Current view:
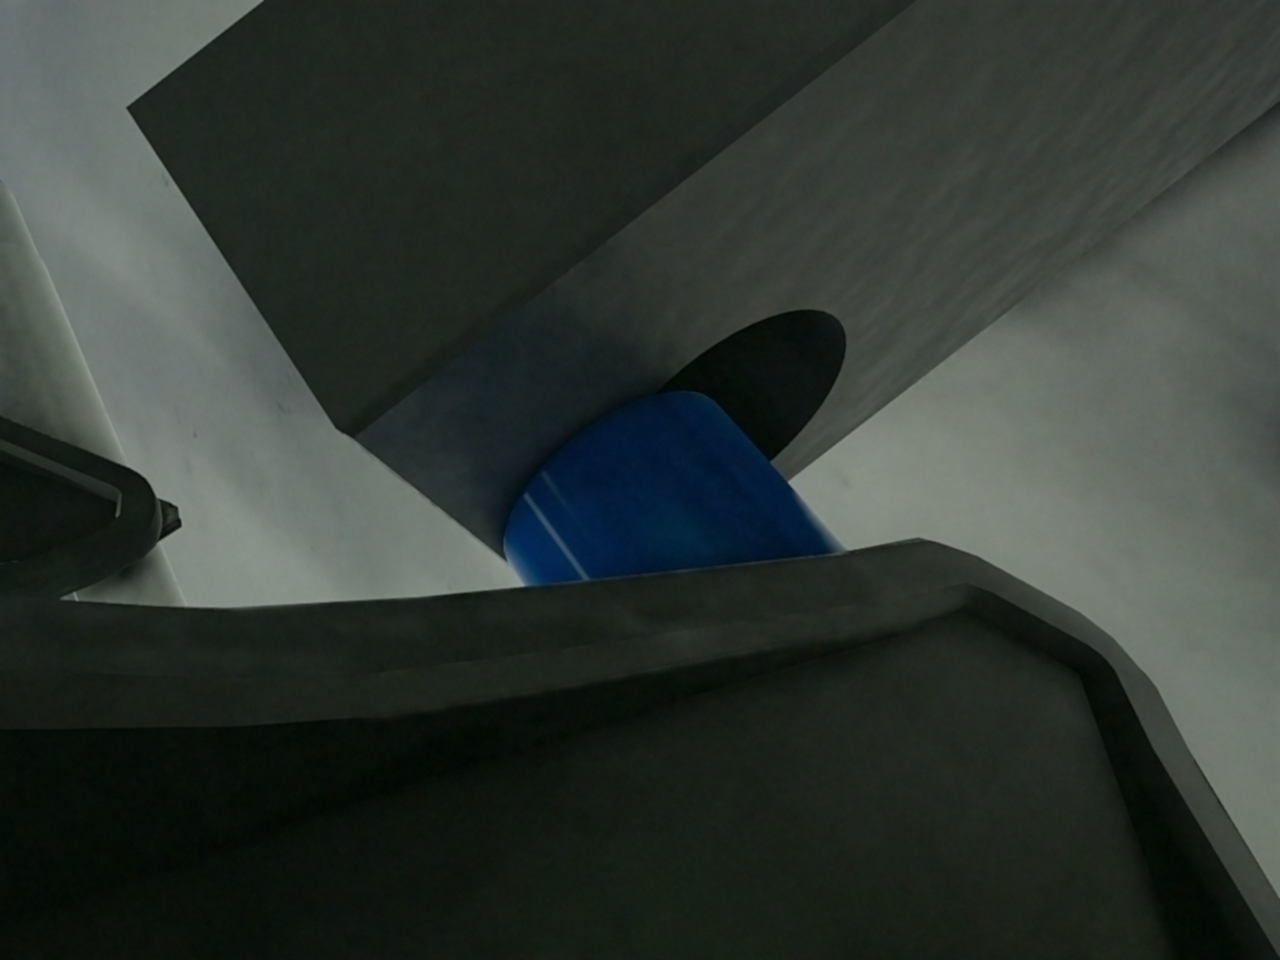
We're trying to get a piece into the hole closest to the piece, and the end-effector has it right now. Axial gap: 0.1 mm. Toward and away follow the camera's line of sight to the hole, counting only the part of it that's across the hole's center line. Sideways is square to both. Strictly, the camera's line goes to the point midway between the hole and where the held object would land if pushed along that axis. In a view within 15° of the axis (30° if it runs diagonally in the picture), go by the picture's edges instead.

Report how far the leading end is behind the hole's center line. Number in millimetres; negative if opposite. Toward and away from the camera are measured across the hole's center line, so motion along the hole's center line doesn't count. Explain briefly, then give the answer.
Leading end at (613, 483), hole at (726, 423)
Gap along the axis ≈ 0.1 mm
Pushed straight in, it lands at (611, 481)
Its miss has a component of 26.2 px toward the viewer
Scale that way ≈ 7.87 px/mm
Offset = 26.2 / 7.87 = 3.3 mm
So: -3.3
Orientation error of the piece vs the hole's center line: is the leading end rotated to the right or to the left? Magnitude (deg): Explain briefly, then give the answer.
Leading end at (613, 483)
10 mm back along its center line: (719, 624)
If it were straight, that would be at (720, 624)
The difference has a component of 0.6 px to the left
At about 19.74 px/mm, that's 0.6 / 19.74 = 0.0 mm
Its back end leans asin(0.0 / 10) = 0° that way
So: 0 degrees
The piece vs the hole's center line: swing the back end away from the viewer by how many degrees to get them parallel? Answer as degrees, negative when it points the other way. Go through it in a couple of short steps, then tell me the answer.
If it were straight, the piece would be seen about 64° from end-on
It's seen about 63° from end-on
Its back end leans 64 - 63 = 1° toward the viewer, so its leading end points away from the viewer
So: 1
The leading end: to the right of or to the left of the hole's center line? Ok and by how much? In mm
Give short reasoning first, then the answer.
Leading end at (613, 483), hole at (726, 423)
Gap along the axis ≈ 0.1 mm
Pushed straight in, it lands at (611, 481)
Its miss has a component of 125.4 px to the left
Scale that way ≈ 18.24 px/mm
Offset = 125.4 / 18.24 = 6.9 mm
So: Left, 6.9 mm
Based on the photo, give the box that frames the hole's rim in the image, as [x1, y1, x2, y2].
[599, 309, 846, 526]
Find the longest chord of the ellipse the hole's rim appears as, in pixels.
303 px
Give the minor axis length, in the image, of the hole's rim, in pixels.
127 px
